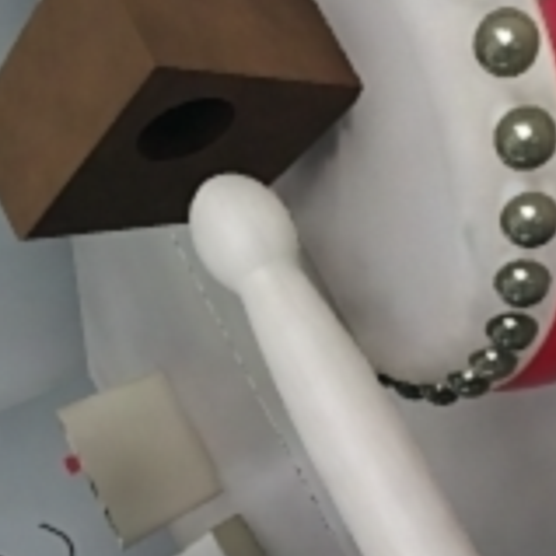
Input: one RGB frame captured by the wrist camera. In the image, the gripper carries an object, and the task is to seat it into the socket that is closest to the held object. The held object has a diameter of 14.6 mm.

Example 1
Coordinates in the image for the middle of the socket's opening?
[186, 130]
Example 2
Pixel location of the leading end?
[214, 180]
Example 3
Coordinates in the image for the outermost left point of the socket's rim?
[138, 153]
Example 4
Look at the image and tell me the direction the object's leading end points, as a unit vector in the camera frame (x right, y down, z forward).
[-0.49, -0.86, 0.11]
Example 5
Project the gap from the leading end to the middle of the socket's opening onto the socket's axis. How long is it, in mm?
6.5 mm
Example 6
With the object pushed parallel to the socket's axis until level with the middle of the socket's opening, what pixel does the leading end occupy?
[194, 144]
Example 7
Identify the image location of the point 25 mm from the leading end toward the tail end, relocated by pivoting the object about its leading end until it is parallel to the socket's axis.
[291, 324]
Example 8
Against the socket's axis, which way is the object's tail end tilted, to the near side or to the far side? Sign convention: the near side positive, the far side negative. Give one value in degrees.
1
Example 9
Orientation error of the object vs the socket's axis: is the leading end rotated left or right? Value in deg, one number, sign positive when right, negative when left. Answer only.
-1
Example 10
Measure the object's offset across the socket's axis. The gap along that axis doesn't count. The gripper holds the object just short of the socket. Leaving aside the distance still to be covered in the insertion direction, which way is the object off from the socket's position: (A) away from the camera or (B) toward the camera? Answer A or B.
A
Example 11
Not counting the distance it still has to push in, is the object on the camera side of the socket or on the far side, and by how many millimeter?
On the far side, 5.0 mm.
